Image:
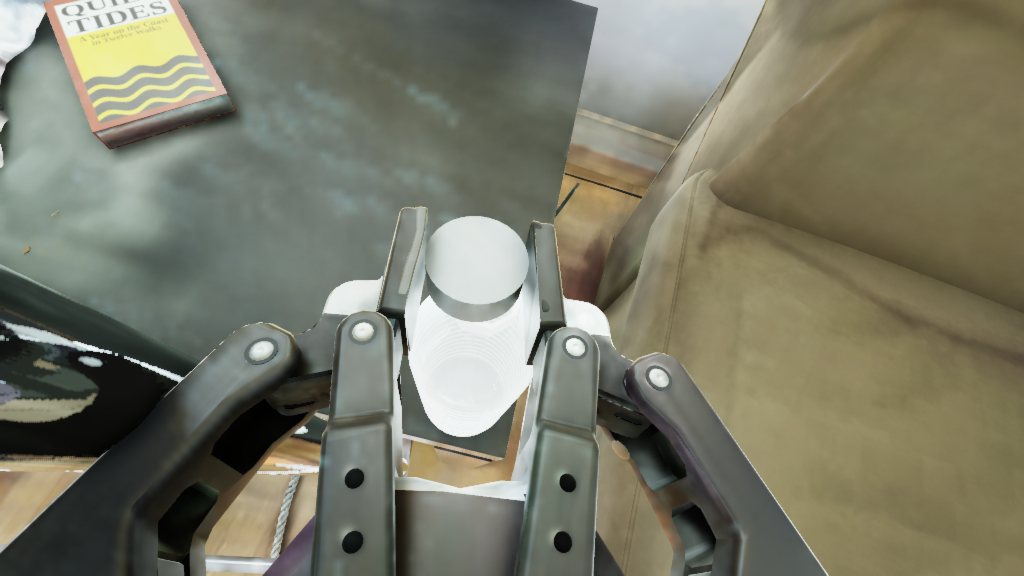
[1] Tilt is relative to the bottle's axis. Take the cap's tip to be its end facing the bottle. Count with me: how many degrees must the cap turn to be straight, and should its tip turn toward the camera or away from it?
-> 4 degrees, away from the camera.
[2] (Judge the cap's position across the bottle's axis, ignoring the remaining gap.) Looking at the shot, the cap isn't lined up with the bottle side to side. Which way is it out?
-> Left
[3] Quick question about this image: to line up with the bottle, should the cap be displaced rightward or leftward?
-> It should be displaced rightward.
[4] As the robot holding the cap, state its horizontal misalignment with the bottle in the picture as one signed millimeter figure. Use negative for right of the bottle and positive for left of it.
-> +4 mm
